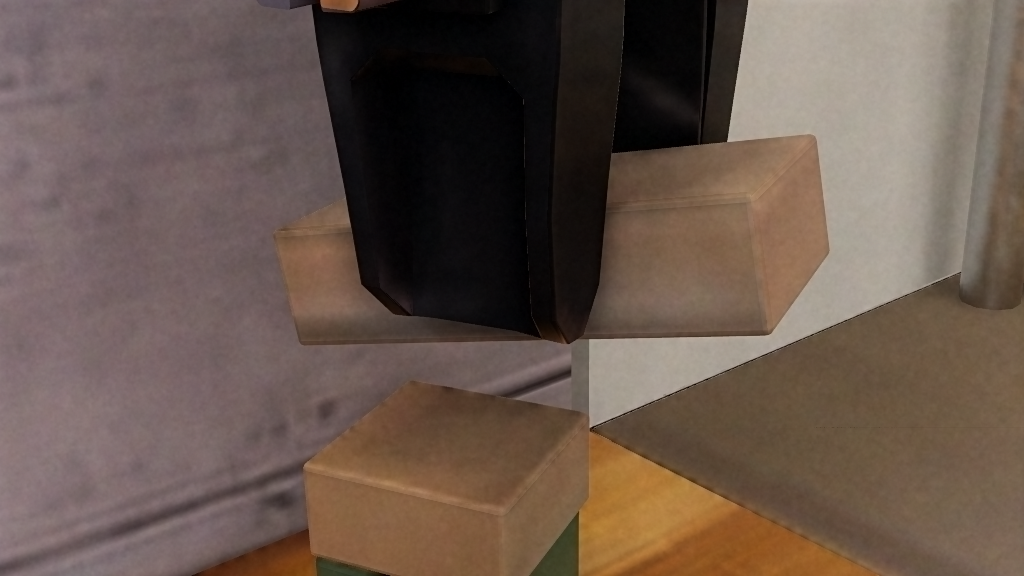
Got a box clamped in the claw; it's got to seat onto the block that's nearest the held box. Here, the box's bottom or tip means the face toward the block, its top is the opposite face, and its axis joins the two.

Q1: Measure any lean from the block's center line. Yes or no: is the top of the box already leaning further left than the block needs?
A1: yes
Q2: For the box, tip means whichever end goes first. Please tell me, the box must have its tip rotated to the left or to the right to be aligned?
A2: To the left.
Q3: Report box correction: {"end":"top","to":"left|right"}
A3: {"end":"top","to":"right"}
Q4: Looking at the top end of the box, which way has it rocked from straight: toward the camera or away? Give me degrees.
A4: Away from the camera, 5°
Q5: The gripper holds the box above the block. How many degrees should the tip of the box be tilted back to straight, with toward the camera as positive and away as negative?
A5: -5°
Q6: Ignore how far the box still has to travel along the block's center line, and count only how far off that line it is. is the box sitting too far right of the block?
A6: yes
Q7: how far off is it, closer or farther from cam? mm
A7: closer, 11 mm
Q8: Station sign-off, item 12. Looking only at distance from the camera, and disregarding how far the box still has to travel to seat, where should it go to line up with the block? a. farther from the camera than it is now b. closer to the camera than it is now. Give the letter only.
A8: a
